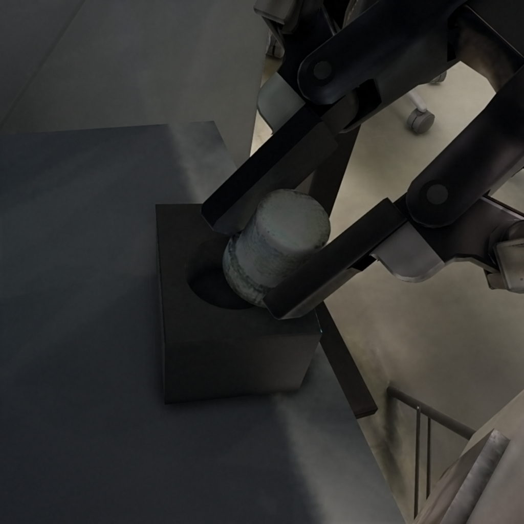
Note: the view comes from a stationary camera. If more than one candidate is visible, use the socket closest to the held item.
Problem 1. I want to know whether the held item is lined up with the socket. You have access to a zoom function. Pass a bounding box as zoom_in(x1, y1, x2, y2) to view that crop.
zoom_in(130, 110, 380, 360)
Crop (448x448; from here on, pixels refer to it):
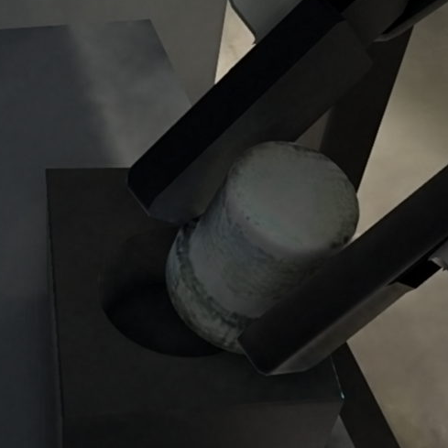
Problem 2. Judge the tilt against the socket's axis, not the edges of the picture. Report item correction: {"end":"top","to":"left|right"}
{"end":"top","to":"left"}
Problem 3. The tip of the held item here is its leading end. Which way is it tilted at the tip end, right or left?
left
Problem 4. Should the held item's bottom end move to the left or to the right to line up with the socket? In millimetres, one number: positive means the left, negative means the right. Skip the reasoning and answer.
9.2
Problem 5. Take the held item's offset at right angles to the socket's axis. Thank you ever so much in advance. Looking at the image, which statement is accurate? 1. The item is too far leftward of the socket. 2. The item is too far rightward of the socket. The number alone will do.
2
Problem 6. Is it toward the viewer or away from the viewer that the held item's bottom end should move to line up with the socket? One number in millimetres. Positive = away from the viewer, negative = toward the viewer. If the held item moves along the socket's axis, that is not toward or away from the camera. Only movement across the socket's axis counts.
1.5
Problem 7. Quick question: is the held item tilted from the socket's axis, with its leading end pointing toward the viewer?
no
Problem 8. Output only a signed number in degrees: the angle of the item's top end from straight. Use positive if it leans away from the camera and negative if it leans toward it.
-7
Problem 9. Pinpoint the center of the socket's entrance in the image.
x=183, y=287
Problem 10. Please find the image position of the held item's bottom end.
x=241, y=285
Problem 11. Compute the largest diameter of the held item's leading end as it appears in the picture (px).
158
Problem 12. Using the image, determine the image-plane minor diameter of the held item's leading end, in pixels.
127
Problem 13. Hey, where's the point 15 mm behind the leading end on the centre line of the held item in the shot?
x=273, y=232
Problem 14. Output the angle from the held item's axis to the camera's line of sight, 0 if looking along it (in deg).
37
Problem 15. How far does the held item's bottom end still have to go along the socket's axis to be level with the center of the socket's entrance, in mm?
5.1 mm
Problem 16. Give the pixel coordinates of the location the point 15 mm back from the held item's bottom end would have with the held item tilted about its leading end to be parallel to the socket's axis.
x=257, y=219
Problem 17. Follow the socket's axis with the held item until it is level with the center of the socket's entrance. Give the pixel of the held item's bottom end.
x=237, y=305
